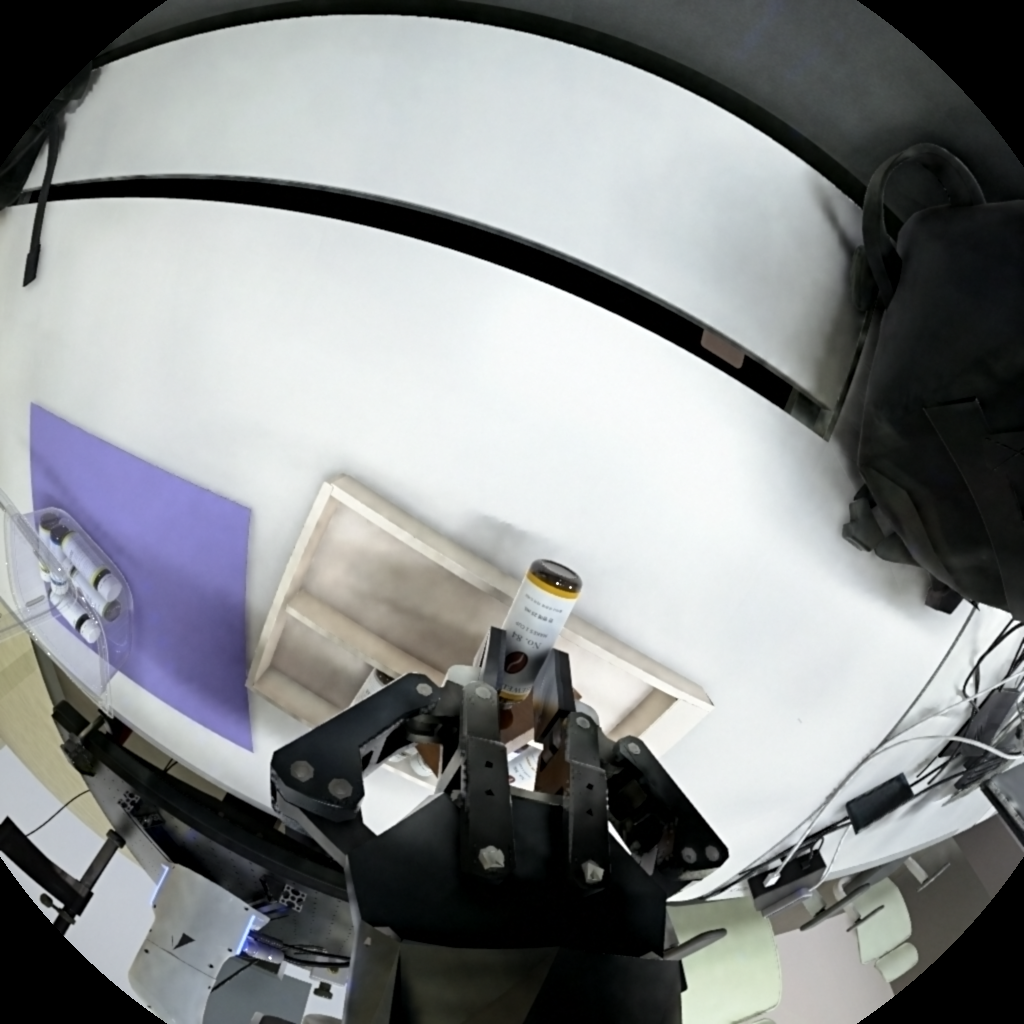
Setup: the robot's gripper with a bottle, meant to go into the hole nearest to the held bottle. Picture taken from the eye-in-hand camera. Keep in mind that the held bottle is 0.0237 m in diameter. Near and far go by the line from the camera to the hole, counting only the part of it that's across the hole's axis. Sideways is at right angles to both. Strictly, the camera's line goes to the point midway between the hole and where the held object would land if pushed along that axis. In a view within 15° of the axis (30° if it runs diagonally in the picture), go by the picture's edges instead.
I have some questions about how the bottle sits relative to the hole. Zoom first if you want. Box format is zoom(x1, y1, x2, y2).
zoom(440, 530, 700, 790)
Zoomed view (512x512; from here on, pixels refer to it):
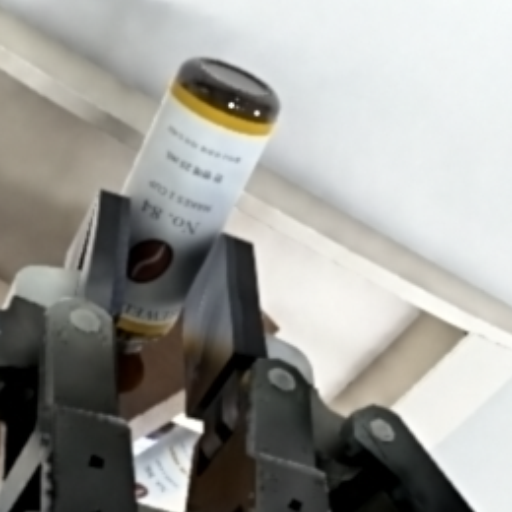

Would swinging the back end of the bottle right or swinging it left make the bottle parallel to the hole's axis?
Right

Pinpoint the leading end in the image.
[112, 331]

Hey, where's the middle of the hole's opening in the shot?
[102, 352]

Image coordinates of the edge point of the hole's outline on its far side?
[122, 331]

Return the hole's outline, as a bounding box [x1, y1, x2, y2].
[59, 313, 144, 393]

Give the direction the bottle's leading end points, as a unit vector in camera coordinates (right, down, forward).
[-0.38, 0.91, 0.17]

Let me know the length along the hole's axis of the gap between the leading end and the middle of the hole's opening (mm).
8.4 mm

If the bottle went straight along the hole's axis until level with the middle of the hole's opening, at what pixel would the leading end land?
[93, 351]
